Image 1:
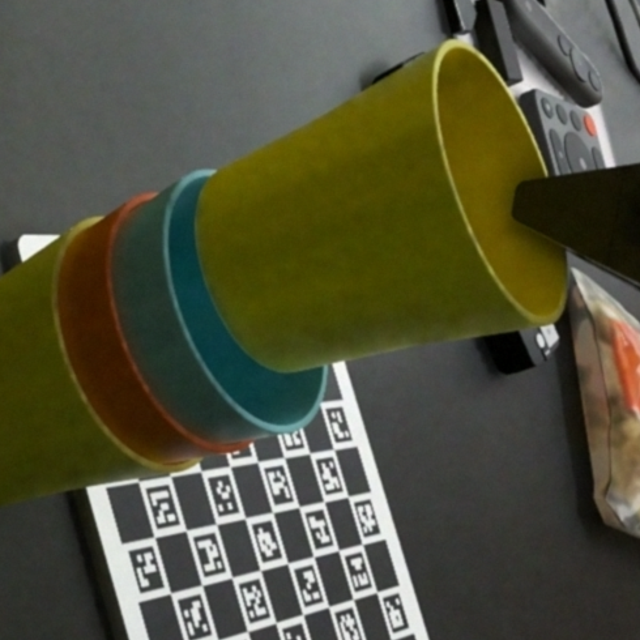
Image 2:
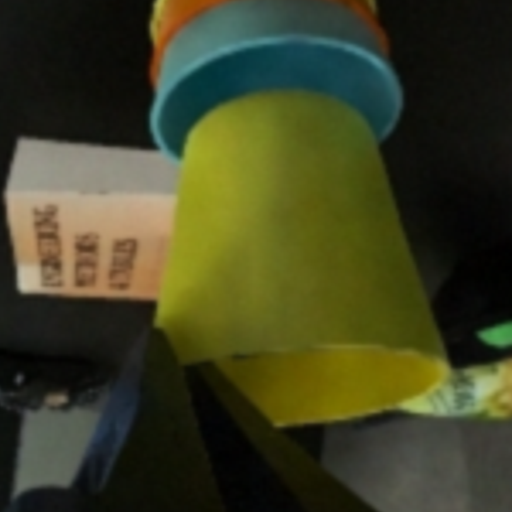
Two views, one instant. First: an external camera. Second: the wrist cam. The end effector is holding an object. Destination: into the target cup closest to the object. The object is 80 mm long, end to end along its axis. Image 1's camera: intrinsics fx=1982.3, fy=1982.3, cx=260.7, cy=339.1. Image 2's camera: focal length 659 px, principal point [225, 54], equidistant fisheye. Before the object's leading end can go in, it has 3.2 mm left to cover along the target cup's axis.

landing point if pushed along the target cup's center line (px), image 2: [278, 135]
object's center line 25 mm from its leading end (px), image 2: [284, 212]
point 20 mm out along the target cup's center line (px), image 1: [307, 276]
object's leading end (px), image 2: [279, 143]
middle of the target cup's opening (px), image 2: [278, 122]
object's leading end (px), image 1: [246, 274]
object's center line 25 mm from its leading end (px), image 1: [323, 247]
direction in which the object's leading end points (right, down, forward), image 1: [-0.85, 0.29, 0.44]

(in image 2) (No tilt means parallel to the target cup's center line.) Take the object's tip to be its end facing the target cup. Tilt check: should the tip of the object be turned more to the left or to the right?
left

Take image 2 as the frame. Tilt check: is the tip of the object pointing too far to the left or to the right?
right

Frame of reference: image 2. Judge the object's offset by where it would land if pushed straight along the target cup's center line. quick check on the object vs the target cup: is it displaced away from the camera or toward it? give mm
away from the camera, 7 mm

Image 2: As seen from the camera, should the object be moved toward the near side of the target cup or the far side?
near
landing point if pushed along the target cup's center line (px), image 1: [237, 278]
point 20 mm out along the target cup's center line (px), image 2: [285, 178]
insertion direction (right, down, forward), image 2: [-0.06, -0.76, 0.65]

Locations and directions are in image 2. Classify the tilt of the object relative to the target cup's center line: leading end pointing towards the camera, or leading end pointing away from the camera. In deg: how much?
3 degrees away

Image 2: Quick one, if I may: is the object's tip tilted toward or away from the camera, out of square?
Away
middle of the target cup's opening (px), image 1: [249, 299]
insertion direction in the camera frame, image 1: [-0.81, 0.31, 0.50]

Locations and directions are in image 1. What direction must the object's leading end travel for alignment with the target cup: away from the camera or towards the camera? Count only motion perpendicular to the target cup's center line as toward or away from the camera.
away

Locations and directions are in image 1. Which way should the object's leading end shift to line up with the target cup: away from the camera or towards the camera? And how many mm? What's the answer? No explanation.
2 mm away

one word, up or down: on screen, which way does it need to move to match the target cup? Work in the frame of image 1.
down

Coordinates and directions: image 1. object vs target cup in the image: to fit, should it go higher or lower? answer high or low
low
